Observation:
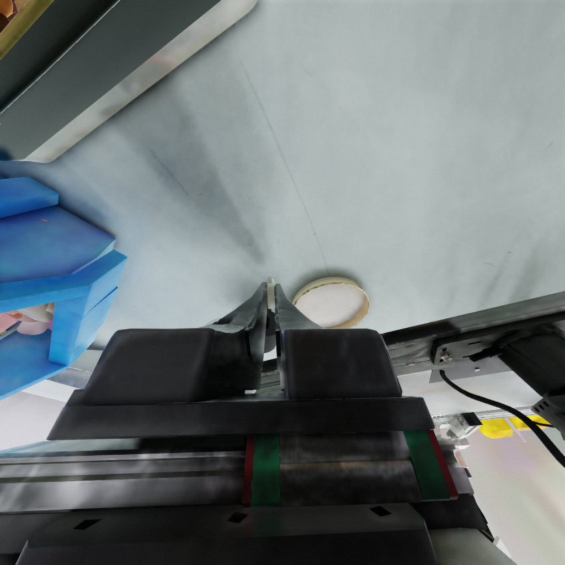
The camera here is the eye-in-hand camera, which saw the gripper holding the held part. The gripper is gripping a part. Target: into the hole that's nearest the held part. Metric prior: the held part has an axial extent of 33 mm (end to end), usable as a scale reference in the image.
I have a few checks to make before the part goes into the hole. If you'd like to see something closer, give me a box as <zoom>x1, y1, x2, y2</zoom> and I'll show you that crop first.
<zoom>220, 260, 320, 360</zoom>
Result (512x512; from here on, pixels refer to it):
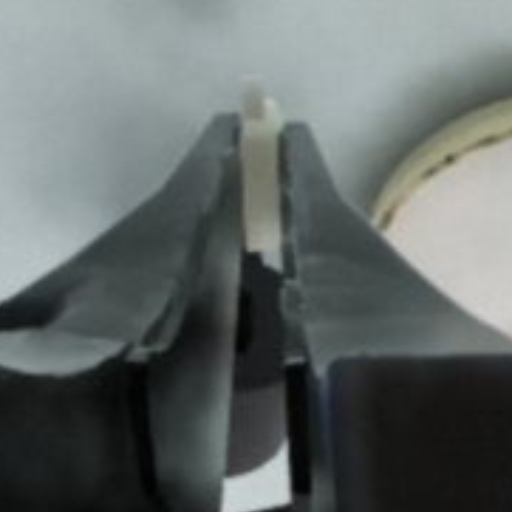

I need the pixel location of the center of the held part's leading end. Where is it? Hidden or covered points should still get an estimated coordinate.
[263, 238]

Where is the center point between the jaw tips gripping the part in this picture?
[260, 110]

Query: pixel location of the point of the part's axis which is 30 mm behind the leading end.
[259, 94]

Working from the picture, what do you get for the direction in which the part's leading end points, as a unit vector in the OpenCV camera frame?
[-0.01, 0.86, 0.51]

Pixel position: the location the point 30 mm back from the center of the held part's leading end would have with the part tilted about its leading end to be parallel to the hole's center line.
[286, 111]

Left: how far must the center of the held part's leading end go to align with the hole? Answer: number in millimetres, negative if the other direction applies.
2.6

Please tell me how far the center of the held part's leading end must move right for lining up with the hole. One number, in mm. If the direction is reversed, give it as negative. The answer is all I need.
-2.6

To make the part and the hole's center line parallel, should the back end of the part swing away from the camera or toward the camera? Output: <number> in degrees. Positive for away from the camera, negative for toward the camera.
-8

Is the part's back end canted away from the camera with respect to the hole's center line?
yes

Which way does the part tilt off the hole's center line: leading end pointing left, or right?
right

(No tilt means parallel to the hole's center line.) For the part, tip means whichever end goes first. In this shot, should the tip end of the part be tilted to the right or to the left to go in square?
It should be tilted to the left.

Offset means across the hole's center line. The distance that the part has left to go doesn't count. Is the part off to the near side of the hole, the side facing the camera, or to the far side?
far

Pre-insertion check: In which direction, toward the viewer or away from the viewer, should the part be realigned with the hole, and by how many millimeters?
Toward the viewer, 2.2 mm

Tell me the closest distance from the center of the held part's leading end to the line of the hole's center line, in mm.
3.4 mm

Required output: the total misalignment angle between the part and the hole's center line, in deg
12°
